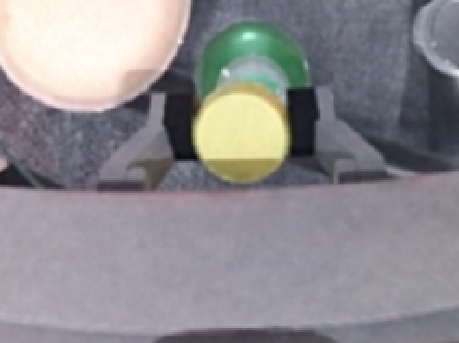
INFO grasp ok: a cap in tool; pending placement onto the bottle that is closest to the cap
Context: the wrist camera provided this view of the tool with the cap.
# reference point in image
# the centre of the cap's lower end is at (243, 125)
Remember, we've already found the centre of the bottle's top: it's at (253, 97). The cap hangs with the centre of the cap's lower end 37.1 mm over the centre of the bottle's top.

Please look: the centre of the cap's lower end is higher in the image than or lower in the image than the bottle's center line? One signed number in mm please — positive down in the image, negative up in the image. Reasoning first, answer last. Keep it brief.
Leading end at (243, 125), bottle at (253, 97)
Gap along the axis ≈ 37.1 mm
Pushed straight on, it lands at (244, 107)
Its miss has a component of 10.3 px down in the image
Scale that way ≈ 2.39 px/mm
Offset = 10.3 / 2.39 = 4.3 mm
Answer: 4.3

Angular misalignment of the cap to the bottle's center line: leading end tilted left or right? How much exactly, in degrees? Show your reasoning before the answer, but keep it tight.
Leading end at (243, 125)
10 mm back along its center line: (242, 131)
If it were straight, that would be at (242, 131)
The difference has a component of 0.8 px left
At about 3.1 px/mm, that's 0.8 / 3.1 = 0.3 mm
Its tail end leans asin(0.3 / 10) = 2° that way, so its leading end points right
Answer: 2° right

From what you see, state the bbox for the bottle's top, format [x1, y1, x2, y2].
[222, 66, 284, 127]

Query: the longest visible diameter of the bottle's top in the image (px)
62

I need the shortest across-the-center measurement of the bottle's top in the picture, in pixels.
60

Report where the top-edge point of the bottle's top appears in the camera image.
(252, 66)

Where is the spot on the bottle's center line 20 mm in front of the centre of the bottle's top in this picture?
(253, 104)

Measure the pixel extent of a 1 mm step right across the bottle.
2.4
